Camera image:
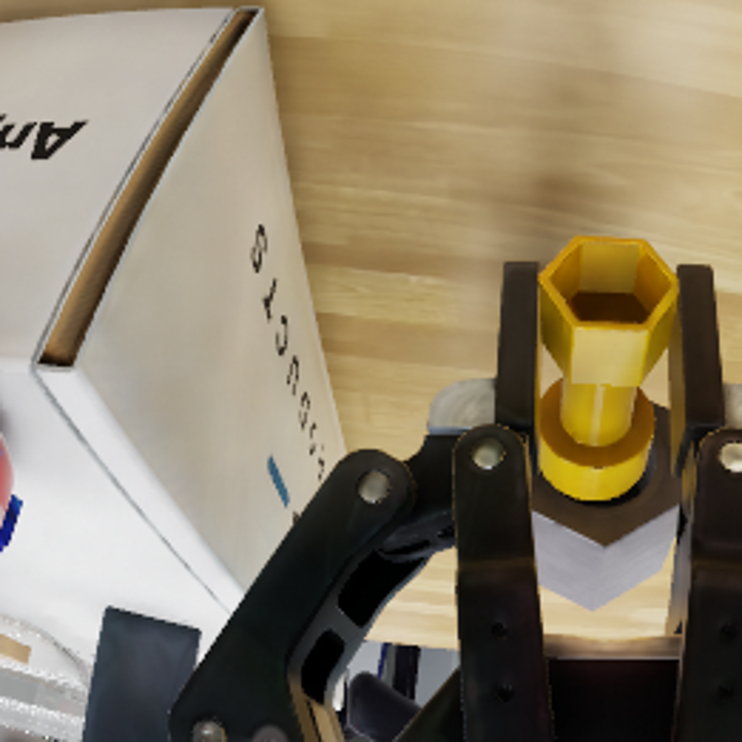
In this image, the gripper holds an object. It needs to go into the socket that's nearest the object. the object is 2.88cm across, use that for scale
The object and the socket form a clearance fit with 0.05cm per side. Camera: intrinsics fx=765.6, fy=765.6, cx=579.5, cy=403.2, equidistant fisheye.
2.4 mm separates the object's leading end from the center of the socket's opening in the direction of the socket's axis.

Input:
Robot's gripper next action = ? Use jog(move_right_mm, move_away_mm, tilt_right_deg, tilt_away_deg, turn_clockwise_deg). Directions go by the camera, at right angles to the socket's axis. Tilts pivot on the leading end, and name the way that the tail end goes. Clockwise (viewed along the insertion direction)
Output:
jog(2.2, 0.5, 0, -2, 0)
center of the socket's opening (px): [600, 456]
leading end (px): [592, 452]
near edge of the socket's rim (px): [593, 507]
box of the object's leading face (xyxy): [536, 406, 647, 501]
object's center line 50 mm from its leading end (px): [605, 330]
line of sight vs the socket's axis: 28 deg
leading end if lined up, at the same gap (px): [600, 451]
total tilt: 2 deg
